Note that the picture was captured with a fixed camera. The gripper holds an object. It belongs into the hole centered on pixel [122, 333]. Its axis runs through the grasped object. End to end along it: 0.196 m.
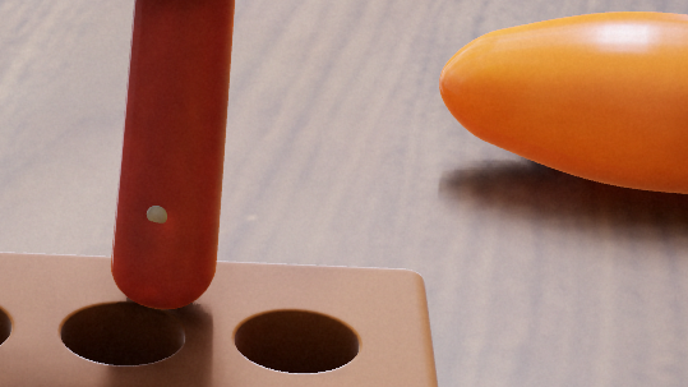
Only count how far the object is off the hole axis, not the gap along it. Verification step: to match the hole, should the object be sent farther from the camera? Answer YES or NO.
NO
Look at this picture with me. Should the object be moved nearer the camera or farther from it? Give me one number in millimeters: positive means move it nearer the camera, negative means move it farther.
+9 mm
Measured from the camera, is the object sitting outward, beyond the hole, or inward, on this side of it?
Outward
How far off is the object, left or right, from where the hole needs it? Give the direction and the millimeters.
6 mm right
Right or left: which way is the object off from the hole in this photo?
It's off to the right.
